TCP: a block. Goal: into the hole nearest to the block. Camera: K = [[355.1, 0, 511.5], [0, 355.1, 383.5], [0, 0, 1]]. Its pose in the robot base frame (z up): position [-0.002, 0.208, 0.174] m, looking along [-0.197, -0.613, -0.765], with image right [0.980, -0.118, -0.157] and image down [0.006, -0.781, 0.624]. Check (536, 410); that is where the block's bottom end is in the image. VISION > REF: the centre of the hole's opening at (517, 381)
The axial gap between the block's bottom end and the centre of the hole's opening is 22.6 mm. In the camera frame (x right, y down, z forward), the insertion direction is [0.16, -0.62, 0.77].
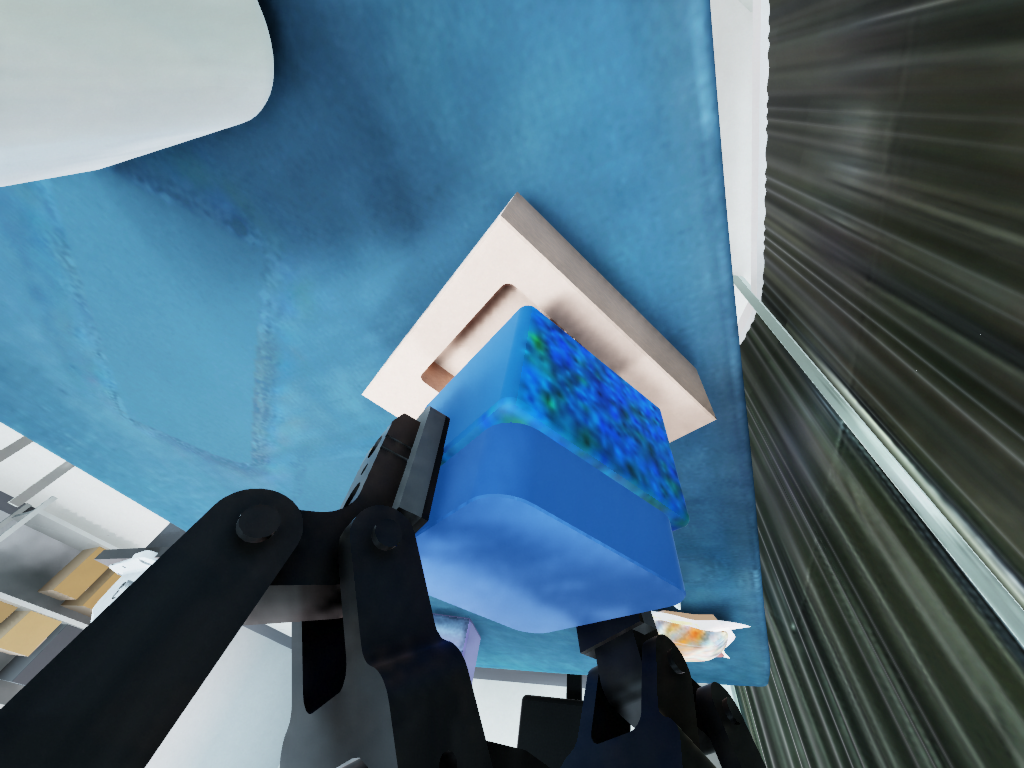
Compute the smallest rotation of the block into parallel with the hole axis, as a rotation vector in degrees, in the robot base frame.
[-2, -2, 0]
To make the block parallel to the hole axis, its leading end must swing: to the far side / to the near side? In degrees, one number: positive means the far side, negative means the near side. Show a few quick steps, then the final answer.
Leading end at (536, 410)
50 mm back along its center line: (523, 540)
If it were straight, that would be at (517, 537)
The difference has a component of 1.9 px to the far side
At about 1.84 px/mm, that's 1.9 / 1.84 = 1.0 mm
Its back end leans asin(1.0 / 50) = 1° that way, so its leading end points to the near side
Answer: 1
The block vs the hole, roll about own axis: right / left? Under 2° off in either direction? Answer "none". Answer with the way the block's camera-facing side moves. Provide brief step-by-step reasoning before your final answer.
Across its leading end, its midline runs from (466, 363) to (596, 451)
Matched to the hole, that would run from (467, 362) to (595, 452)
So it's rolled about 1° left
Answer: none
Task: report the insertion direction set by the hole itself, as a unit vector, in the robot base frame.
[0.00, 0.00, -1.00]
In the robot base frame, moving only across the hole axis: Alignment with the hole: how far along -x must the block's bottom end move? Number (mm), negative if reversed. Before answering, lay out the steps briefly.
Move right ≈ -10.1 mm, along [0.97, -0.24, 0.00]
Move to the far side ≈ 6.2 mm, along [-0.24, -0.97, 0.00]
x: -10.1 × 0.97 + 6.2 × -0.24 = -11.3 mm
Answer: 11.3
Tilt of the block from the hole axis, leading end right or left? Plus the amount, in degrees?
left, 2°
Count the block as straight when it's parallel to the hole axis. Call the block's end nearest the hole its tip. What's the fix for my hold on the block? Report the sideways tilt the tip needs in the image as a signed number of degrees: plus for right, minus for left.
2°
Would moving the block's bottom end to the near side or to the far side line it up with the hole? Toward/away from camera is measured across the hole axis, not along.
far side
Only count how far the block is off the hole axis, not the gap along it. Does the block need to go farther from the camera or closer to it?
Farther from the camera, by 6.2 mm.
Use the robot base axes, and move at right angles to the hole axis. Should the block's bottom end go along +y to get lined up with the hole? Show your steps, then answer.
Move right ≈ -10.1 mm, along [0.97, -0.24, 0.00]
Move to the far side ≈ 6.2 mm, along [-0.24, -0.97, 0.00]
y: -10.1 × -0.24 + 6.2 × -0.97 = -3.6 mm
Answer: no
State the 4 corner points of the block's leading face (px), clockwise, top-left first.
(526, 300), (664, 412), (543, 482), (422, 409)
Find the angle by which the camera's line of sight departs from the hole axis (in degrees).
39°
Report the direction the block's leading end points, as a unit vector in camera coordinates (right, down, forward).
[0.12, -0.65, 0.75]
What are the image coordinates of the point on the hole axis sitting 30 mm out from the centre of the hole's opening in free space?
(505, 431)
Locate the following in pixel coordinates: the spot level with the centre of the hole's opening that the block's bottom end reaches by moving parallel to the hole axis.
(542, 374)
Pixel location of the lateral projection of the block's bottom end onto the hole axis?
(508, 417)
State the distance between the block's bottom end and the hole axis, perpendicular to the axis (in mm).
11.8 mm
